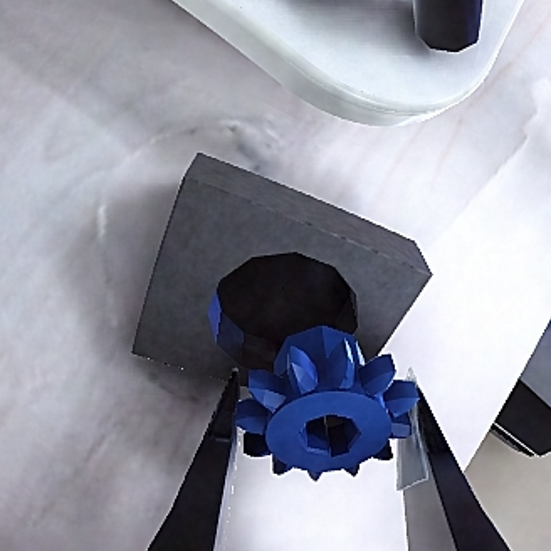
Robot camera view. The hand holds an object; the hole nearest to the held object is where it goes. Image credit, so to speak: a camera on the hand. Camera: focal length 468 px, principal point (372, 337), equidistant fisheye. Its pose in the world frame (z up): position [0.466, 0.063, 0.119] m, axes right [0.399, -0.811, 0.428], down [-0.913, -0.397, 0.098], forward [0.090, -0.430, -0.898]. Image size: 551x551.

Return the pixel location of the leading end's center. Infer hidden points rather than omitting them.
(319, 360)
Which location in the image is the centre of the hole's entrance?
(283, 319)
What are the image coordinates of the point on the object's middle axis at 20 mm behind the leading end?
(325, 408)
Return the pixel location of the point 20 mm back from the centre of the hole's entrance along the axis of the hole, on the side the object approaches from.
(285, 363)
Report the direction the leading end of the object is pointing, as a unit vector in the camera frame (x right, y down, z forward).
[-0.17, -0.63, 0.76]
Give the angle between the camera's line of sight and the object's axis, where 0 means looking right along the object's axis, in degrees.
42
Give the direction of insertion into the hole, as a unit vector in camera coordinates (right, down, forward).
[-0.17, -0.62, 0.77]
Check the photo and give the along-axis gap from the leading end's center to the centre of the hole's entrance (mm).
6.3
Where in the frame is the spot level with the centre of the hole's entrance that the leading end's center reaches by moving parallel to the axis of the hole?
(317, 347)
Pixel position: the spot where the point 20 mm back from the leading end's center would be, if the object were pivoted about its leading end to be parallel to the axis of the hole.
(325, 407)
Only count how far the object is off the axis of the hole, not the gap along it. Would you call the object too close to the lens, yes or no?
No
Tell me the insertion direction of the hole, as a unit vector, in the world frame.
[0.57, 0.05, -0.82]
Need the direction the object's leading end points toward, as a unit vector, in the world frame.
[0.57, 0.06, -0.82]
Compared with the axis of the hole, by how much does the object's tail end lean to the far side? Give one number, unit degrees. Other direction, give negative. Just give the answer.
+1
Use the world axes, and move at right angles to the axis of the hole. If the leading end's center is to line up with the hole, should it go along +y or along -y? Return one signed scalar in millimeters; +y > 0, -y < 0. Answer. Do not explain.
+14.9
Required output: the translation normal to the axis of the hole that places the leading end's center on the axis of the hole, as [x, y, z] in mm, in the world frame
[3.4, 14.9, 3.2]
